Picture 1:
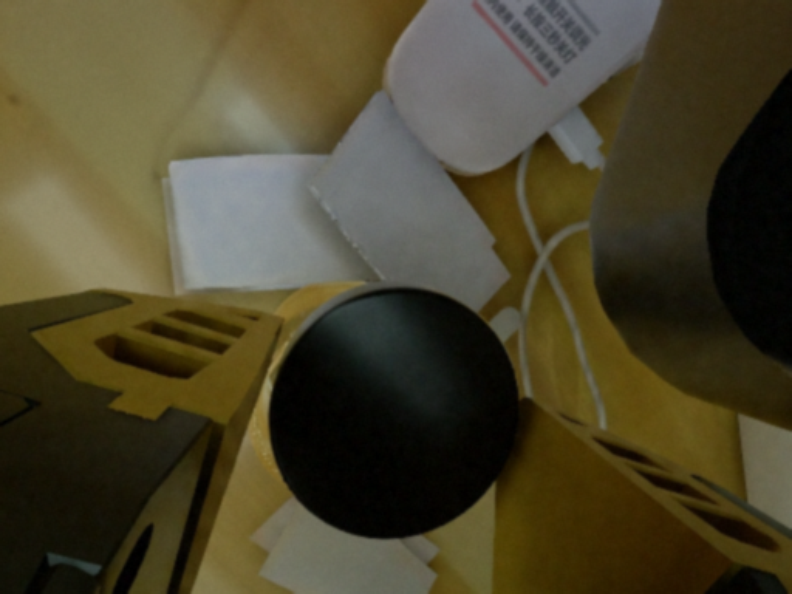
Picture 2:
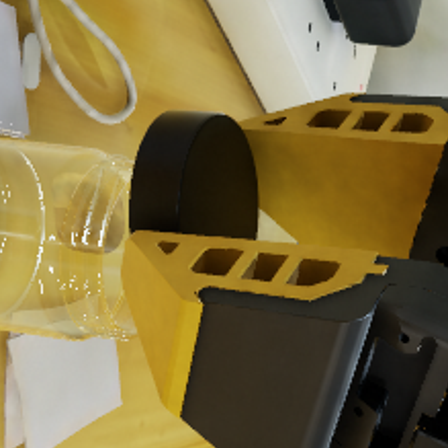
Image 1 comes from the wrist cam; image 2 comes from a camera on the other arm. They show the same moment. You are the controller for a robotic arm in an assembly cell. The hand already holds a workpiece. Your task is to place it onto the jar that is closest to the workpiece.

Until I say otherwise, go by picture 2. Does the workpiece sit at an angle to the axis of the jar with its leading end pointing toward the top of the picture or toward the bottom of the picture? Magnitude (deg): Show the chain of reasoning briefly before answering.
Leading end at (171, 210)
10 mm back along its center line: (208, 213)
If it were straight, that would be at (208, 215)
The difference has a component of 1.8 px toward the top of the picture
At about 4.05 px/mm, that's 1.8 / 4.05 = 0.4 mm
Its rear end leans asin(0.4 / 10) = 2° that way, so its leading end points toward the bottom of the picture
Answer: down, 2 deg
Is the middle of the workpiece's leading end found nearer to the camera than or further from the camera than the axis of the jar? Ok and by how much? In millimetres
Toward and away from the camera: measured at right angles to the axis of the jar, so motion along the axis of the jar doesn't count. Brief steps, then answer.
Picture 2: leading end at (171, 210), jar at (140, 253)
Picture 1: leading end at (389, 395), jar at (347, 417)
Let g be the gap along the axis, d the offset away from picture 2's camera, and s the offset downward in picture 2
s ≈ -11.5 mm
In picture 2 it looks 6.4 mm out along the axis: 0.9 g + 0.43 d + 0.01 s = 6.4
In picture 1 it looks -3.2 mm out along the axis: 0.4 g + 0.79 d + 0.47 s = -3.2
Solving: g = 7.8 mm, d = -1.2 mm
Answer: nearer, 1.2 mm
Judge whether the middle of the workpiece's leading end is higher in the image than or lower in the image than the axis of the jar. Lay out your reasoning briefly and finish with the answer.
Leading end at (171, 210), jar at (140, 253)
Gap along the axis ≈ 7.6 mm
Pushed straight on, it lands at (143, 207)
Its miss has a component of 45.6 px toward the top of the picture
Scale that way ≈ 3.98 px/mm
Offset = 45.6 / 3.98 = 11.5 mm
Answer: higher
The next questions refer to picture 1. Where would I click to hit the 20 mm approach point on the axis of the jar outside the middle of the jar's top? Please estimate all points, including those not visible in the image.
(352, 458)
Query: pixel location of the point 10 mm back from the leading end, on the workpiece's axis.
(396, 411)
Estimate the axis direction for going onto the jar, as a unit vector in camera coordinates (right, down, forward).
[-0.14, -0.18, 0.97]
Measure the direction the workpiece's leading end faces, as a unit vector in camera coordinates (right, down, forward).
[-0.15, -0.12, 0.98]
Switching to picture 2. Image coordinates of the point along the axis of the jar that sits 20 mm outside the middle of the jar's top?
(213, 262)
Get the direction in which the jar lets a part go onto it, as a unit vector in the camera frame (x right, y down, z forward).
[-0.96, -0.15, 0.23]
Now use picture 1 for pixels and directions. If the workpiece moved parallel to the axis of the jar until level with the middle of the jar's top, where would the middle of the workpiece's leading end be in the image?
(385, 383)
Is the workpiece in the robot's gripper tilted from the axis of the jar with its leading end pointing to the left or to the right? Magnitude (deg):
left, 1 deg
